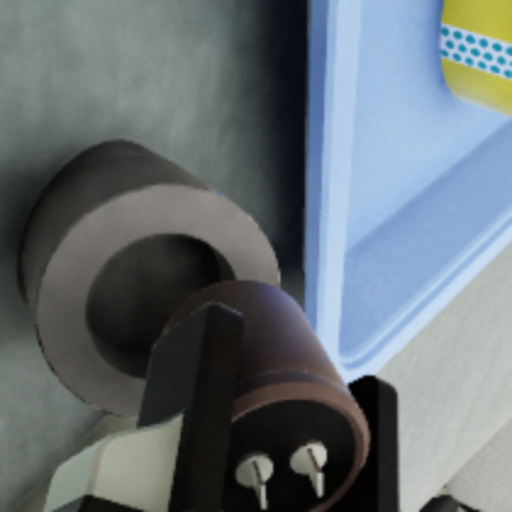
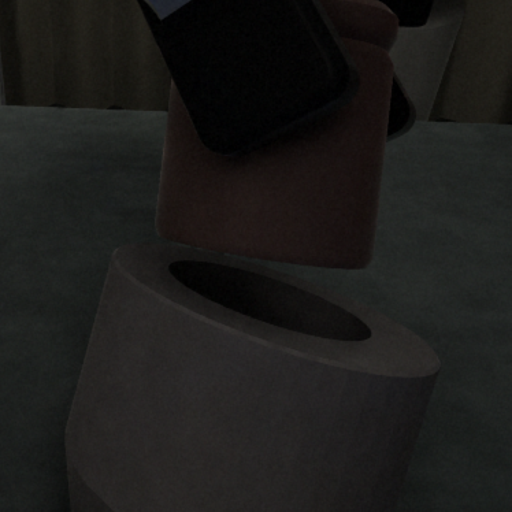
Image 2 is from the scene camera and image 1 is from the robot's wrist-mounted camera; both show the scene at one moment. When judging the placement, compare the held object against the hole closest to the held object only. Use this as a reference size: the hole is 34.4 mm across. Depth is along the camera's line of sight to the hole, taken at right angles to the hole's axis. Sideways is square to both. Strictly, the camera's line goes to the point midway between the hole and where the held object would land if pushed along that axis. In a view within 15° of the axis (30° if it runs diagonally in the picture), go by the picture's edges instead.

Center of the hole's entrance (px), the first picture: x=165, y=309
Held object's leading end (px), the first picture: x=233, y=344
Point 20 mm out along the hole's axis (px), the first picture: x=190, y=346
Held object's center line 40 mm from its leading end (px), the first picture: x=283, y=470
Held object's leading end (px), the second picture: x=257, y=248
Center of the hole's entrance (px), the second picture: x=265, y=296
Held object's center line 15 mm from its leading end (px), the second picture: x=268, y=155
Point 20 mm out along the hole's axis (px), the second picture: x=297, y=187
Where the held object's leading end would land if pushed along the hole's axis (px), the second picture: x=241, y=307
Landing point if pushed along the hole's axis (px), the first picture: x=219, y=327
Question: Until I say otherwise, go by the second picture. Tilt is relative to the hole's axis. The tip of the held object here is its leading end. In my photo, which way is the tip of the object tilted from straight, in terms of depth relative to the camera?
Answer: Toward the camera
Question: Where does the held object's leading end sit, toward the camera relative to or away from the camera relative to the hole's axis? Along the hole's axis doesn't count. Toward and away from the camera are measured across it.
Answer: Toward
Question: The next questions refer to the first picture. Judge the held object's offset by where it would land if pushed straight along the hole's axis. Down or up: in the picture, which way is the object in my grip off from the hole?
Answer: down
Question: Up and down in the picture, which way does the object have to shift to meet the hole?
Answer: Up
